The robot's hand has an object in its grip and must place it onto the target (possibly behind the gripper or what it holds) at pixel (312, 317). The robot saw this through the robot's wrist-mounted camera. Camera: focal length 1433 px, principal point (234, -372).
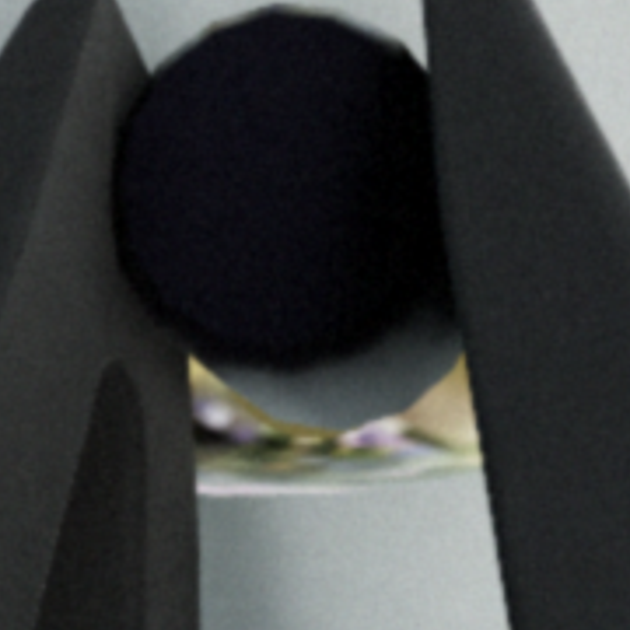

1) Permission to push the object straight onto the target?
No. Tilt the object's back end 10° right and 13° down in the image, pivoting on its leading end. Shift the object 1.0 mm left and 3.0 mm down in the image. Then slide it straight on.
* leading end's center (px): (331, 255)
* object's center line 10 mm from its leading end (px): (294, 196)
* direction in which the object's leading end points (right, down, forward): [0.21, 0.59, 0.78]

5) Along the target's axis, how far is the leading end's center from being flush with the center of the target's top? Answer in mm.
Can't tell exactly when looking along the axis: probably 6 to 17 mm. A look from the side would settle it.
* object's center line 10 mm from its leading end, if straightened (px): (335, 252)
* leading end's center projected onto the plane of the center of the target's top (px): (329, 257)
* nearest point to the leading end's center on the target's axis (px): (313, 322)
